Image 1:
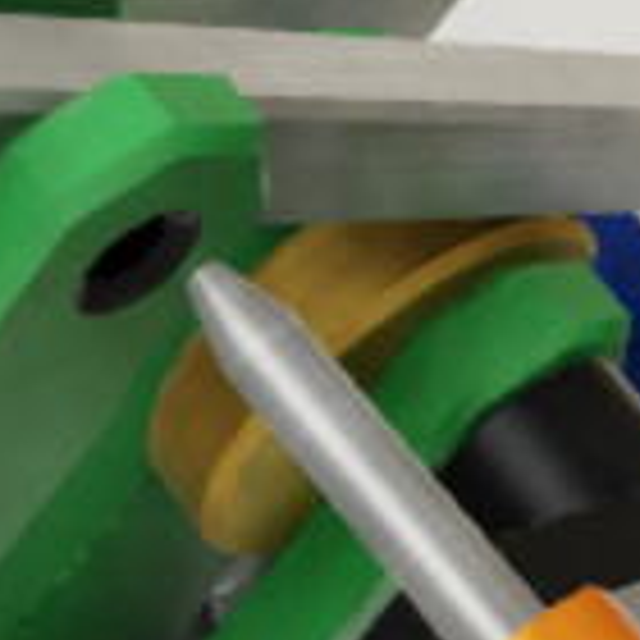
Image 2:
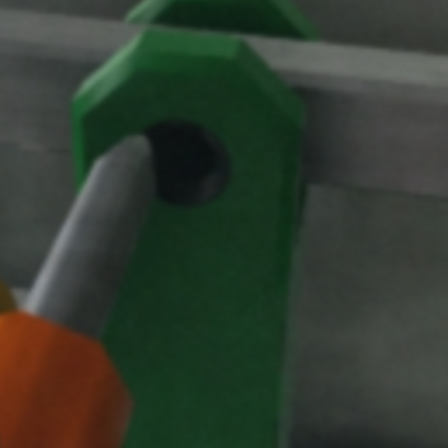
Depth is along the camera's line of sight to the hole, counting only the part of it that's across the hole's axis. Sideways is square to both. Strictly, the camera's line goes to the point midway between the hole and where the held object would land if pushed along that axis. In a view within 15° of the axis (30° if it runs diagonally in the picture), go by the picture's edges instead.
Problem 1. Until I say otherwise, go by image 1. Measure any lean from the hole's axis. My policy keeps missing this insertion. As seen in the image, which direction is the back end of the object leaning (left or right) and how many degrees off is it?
Right, 2 degrees

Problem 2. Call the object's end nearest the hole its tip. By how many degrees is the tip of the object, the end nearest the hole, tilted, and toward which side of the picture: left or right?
2° to the left

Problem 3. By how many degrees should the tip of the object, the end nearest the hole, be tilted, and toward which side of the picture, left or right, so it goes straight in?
2° to the right

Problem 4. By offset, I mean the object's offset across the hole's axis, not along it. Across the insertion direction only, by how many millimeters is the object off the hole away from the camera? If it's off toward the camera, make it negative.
-5 mm

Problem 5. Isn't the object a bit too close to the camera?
Yes

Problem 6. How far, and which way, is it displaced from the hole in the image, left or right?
3 mm right
